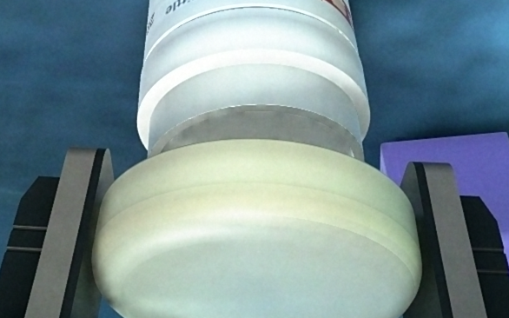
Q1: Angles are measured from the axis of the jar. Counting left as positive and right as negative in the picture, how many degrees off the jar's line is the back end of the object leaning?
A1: 3°

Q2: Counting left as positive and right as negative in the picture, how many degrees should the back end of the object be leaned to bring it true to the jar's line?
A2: -3°

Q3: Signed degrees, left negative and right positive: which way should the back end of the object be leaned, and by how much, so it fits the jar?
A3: +3°

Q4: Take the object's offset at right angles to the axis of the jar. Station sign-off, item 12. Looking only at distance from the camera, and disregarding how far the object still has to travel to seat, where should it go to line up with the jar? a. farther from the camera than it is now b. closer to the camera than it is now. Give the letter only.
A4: a
